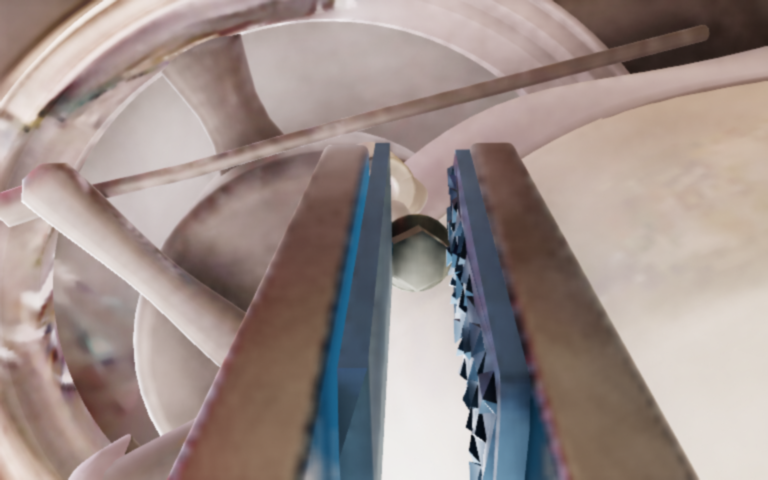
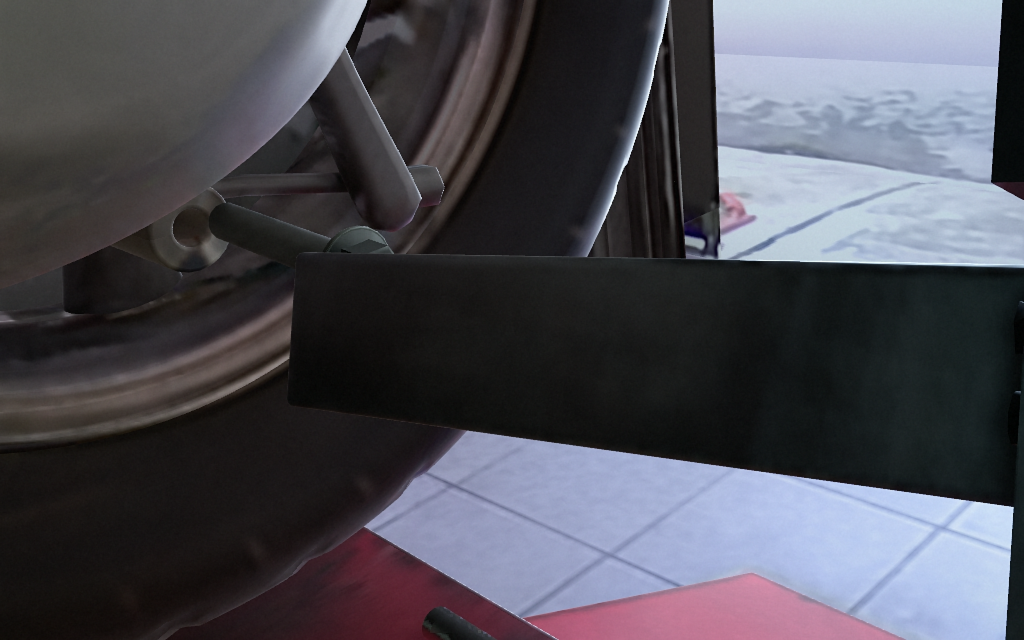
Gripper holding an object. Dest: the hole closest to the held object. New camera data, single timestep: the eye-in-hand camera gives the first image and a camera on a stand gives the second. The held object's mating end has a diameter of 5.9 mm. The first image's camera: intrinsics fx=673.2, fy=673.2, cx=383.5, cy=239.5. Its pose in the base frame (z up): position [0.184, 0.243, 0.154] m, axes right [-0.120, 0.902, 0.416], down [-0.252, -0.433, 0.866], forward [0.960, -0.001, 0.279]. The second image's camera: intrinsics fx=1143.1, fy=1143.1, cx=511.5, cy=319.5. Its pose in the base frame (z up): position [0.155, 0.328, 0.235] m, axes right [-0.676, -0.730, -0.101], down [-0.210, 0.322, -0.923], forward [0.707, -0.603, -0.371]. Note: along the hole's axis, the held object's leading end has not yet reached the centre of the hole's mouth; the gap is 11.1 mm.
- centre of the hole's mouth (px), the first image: (381, 190)
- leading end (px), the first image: (393, 214)
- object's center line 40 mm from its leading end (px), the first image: (419, 262)
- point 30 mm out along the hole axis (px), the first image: (401, 221)
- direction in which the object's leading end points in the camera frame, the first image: [-0.08, -0.21, 0.97]
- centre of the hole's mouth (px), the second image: (192, 228)
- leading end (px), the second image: (223, 220)
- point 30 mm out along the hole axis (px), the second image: (290, 259)
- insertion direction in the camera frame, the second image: [-0.68, -0.21, 0.71]
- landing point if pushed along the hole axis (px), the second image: (189, 210)
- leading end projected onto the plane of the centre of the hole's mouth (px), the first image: (386, 203)
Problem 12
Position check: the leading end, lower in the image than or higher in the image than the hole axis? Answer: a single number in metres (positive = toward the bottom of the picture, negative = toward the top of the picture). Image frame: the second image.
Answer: -0.0027
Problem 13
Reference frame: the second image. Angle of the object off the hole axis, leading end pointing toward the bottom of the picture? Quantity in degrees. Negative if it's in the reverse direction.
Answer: -2
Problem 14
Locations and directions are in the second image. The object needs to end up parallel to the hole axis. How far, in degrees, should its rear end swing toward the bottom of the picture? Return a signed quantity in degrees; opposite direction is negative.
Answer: -2
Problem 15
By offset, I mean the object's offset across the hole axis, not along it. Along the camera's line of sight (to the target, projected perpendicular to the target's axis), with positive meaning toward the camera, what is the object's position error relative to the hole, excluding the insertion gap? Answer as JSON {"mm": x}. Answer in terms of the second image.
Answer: {"mm": 1.4}
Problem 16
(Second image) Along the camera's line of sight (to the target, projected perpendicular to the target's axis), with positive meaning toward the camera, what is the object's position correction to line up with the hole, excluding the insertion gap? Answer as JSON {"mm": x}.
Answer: {"mm": -1.4}
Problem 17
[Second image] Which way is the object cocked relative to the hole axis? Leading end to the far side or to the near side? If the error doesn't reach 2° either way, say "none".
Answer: near side
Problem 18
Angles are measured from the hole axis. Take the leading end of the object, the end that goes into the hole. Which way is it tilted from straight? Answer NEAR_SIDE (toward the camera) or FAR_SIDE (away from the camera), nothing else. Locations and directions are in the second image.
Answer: NEAR_SIDE
